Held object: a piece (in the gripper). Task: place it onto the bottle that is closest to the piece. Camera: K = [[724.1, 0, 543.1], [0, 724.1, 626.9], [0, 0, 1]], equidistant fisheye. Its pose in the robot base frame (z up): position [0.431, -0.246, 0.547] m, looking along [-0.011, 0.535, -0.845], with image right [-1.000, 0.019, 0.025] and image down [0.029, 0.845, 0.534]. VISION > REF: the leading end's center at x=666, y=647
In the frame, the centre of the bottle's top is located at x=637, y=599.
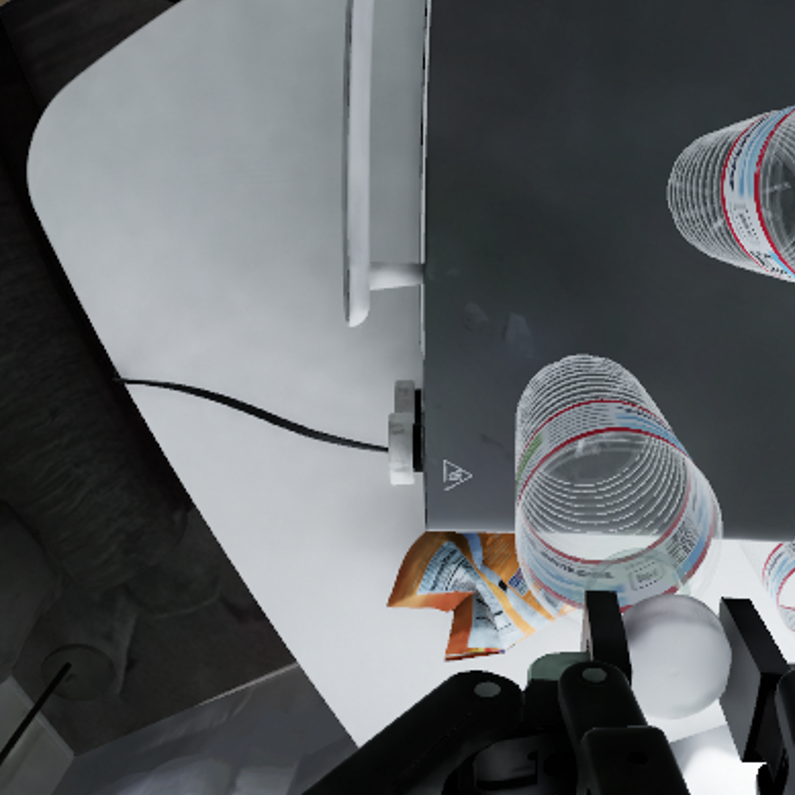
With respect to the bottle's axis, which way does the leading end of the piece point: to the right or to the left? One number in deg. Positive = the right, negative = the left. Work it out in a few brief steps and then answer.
Leading end at x=666, y=647
10 mm back along its center line: x=673, y=669
If it were straight, that would be at x=674, y=672
The difference has a component of 0.2 px to the left
At about 4.58 px/mm, that's 0.2 / 4.58 = 0.0 mm
Its tail end leans asin(0.0 / 10) = 0° that way
Final answer: 0
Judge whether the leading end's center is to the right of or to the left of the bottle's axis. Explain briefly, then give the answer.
Leading end at x=666, y=647, bottle at x=637, y=599
Gap along the axis ≈ 23.3 mm
Pushed straight on, it lands at x=651, y=596
Its miss has a component of 14.8 px to the right
Scale that way ≈ 3.89 px/mm
Offset = 14.8 / 3.89 = 3.8 mm
Final answer: Right
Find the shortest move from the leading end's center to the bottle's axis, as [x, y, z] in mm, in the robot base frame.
[3.7, 0.8, 0.0]
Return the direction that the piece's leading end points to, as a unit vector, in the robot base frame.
[-0.03, 0.07, -1.00]
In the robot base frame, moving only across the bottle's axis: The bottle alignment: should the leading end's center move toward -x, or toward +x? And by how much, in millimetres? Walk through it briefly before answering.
Move to the right ≈ -3.8 mm, along [-0.96, -0.29, 0.00]
Move further from the camera ≈ -0.3 mm, along [-0.29, 0.96, 0.00]
x: -3.8 × -0.96 + -0.3 × -0.29 = 3.7 mm
Final answer: +x, 3.7 mm
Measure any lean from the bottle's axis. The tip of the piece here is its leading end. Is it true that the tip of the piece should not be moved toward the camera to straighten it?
No
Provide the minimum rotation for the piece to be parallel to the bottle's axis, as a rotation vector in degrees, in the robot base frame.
[-4, -2, 0]
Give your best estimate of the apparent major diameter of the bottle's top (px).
109 px
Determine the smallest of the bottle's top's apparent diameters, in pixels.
91 px
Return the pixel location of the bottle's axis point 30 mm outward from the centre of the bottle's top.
x=655, y=667
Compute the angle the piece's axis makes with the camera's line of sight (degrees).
31°
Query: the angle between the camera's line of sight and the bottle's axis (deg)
31°
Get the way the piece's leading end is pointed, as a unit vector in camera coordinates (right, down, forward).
[0.00, -0.47, 0.88]
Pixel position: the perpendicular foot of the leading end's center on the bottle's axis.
x=650, y=650
